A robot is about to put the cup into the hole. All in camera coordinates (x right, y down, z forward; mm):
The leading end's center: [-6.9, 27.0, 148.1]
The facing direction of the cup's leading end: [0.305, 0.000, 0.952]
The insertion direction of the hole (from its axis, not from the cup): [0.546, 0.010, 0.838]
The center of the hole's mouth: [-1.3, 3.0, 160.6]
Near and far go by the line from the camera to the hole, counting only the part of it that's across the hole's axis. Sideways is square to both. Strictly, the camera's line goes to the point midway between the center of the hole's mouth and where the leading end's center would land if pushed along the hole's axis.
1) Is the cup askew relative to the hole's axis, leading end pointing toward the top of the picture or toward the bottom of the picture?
Up

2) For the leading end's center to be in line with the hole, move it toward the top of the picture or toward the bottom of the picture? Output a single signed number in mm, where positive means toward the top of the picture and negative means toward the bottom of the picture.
24.2

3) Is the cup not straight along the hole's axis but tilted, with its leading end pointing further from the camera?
Yes
